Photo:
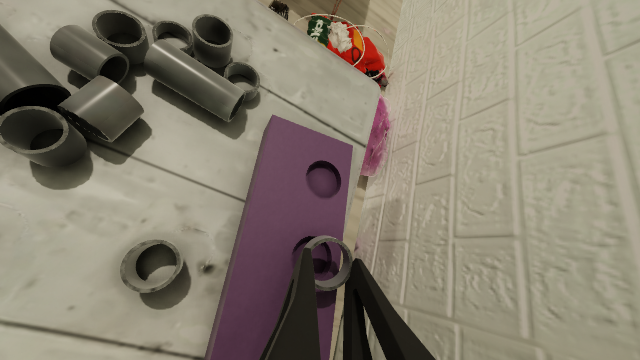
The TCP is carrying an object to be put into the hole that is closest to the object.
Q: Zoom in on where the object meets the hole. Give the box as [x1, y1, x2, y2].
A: [290, 220, 390, 320]
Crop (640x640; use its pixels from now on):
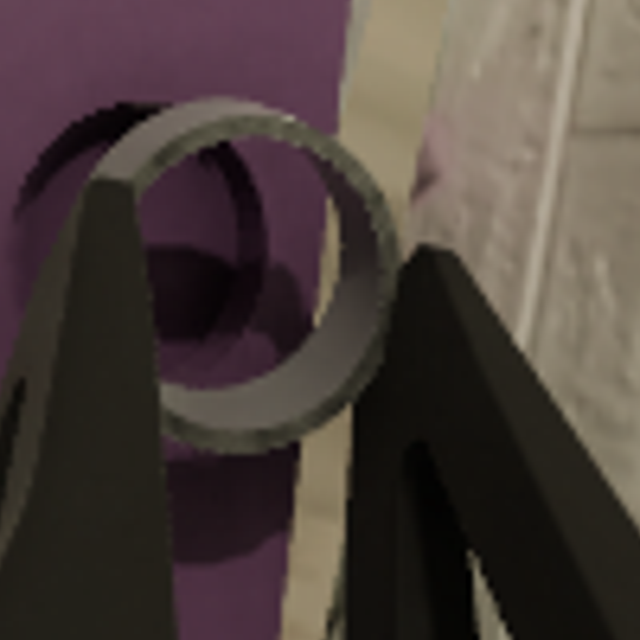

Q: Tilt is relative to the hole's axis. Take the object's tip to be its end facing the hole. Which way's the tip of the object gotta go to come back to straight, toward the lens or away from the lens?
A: Toward

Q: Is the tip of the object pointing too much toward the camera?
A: No

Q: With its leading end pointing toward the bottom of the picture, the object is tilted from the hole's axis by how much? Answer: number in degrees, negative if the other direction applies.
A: -11

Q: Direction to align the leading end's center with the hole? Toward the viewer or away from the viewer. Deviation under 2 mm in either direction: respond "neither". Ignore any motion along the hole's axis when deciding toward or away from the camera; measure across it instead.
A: neither
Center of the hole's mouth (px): (143, 245)
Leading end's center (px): (215, 252)
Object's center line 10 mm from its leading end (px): (246, 278)
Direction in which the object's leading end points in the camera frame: [-0.24, 0.10, 0.96]
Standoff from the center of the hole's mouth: 0.0161 m
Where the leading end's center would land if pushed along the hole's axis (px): (144, 245)
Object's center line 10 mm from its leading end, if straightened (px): (268, 258)
